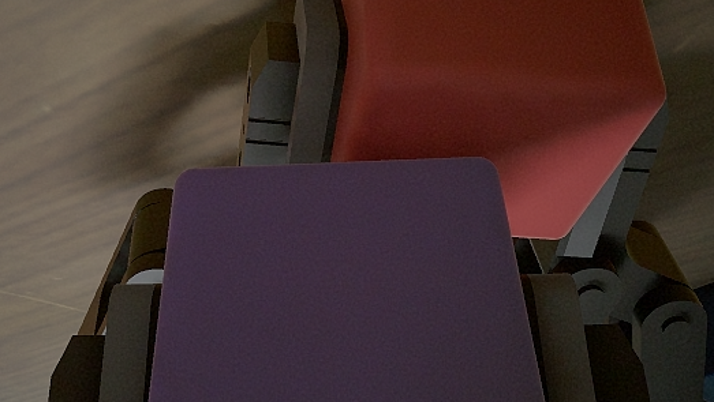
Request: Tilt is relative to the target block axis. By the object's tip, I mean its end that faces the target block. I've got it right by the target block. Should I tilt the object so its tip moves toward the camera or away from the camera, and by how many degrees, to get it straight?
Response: Tip toward the camera, 11.1°
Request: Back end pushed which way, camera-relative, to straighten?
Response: Away from the camera.
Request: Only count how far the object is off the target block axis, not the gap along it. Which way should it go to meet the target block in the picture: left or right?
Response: Right
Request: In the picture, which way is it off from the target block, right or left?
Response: left
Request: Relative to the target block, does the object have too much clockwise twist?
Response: No.
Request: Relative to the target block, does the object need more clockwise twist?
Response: Yes.
